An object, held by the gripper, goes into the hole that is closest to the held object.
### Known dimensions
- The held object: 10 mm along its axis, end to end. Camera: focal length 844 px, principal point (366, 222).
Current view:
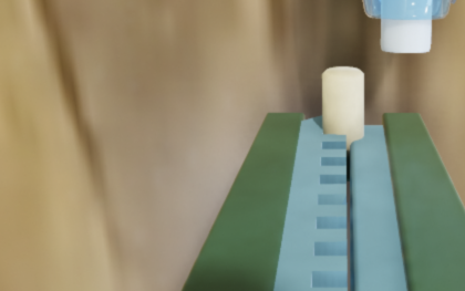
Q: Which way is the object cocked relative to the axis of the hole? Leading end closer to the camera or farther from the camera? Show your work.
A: Leading end at (342, 70)
10 mm back along its center line: (343, 181)
If it were straight, that would be at (343, 184)
The difference has a component of 3.2 px farther from the camera
At about 3.06 px/mm, that's 3.2 / 3.06 = 1.0 mm
Its rear end leans asin(1.0 / 10) = 6° that way, so its leading end points closer to the camera
Answer: closer
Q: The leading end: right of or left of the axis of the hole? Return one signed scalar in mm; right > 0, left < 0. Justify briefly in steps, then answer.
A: Leading end at (342, 70), hole at (405, 50)
Gap along the axis ≈ 1.6 mm
Pushed straight in, it lands at (342, 52)
Its miss has a component of 62.6 px left
Scale that way ≈ 11.78 px/mm
Offset = 62.6 / 11.78 = 5.3 mm
Answer: -5.3
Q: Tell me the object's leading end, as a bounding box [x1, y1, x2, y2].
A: [321, 65, 364, 76]
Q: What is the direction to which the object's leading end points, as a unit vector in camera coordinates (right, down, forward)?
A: [0.00, -0.91, -0.41]
